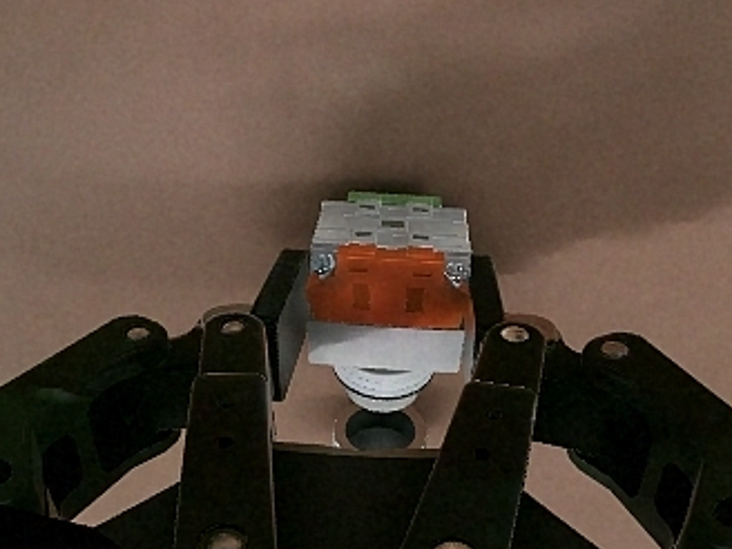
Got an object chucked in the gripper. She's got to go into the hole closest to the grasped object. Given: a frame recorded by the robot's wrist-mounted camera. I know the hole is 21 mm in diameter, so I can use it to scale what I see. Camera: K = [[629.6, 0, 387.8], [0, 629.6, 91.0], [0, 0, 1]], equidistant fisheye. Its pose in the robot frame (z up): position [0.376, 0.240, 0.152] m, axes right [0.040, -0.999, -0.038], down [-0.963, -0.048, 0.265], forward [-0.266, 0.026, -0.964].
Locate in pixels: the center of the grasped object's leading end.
(382, 385)

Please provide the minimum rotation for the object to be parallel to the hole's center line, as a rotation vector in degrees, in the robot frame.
[0, 4, 1]

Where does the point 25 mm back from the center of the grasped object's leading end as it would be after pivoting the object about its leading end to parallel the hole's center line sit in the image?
(385, 315)

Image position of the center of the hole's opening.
(380, 429)

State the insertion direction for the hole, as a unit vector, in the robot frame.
[-1.00, 0.00, -0.02]

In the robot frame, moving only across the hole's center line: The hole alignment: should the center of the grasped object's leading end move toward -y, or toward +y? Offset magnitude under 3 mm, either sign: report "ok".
ok

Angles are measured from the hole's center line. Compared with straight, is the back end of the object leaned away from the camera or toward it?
Toward the camera

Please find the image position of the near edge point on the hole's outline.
(379, 455)

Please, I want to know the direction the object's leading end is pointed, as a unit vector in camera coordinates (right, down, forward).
[-0.05, 0.93, 0.36]

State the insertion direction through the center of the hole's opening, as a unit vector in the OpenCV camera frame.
[-0.04, 0.96, 0.29]

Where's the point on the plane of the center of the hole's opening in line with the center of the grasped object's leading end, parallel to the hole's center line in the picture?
(380, 434)

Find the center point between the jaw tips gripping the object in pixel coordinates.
(389, 288)

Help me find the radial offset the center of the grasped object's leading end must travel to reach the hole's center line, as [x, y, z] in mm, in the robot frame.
[0.0, 0.0, -1.8]

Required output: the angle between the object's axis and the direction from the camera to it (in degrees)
42°

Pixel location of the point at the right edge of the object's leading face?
(420, 386)

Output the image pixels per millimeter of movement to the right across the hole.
3.3

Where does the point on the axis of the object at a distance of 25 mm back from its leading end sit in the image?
(386, 320)
